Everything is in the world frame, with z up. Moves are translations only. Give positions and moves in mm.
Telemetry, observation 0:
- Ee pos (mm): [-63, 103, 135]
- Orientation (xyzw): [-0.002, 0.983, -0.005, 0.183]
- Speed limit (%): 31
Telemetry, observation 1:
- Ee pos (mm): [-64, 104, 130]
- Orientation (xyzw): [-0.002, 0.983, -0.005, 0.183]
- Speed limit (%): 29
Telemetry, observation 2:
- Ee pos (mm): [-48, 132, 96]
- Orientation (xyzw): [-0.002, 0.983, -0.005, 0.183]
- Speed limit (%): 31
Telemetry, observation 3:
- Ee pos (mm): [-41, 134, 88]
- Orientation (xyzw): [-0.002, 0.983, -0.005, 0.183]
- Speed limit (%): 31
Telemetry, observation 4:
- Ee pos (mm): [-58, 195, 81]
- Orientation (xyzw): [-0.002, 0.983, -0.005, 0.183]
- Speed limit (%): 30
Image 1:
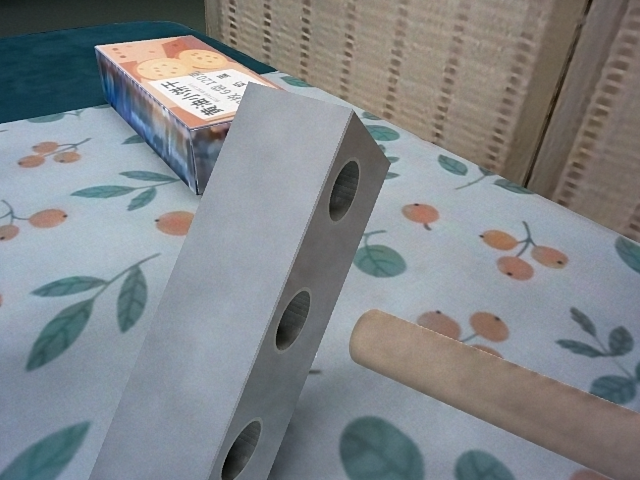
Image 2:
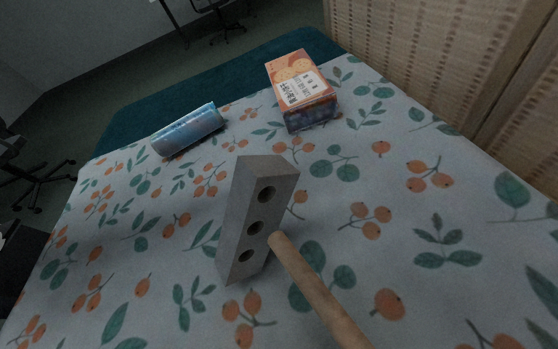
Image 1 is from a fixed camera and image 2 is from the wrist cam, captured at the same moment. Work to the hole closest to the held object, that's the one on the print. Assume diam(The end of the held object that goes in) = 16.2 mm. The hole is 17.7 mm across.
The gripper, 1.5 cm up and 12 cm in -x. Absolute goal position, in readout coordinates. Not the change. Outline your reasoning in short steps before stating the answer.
Now at [-58, 195, 81]
Move by [-120, 0, 15]
x: -58 - 120 = -178
y: 195 + 0 = 195
z: 81 + 15 = 96
Answer: [-178, 195, 96]

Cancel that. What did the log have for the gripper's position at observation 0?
[-63, 103, 135]

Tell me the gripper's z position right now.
81 mm
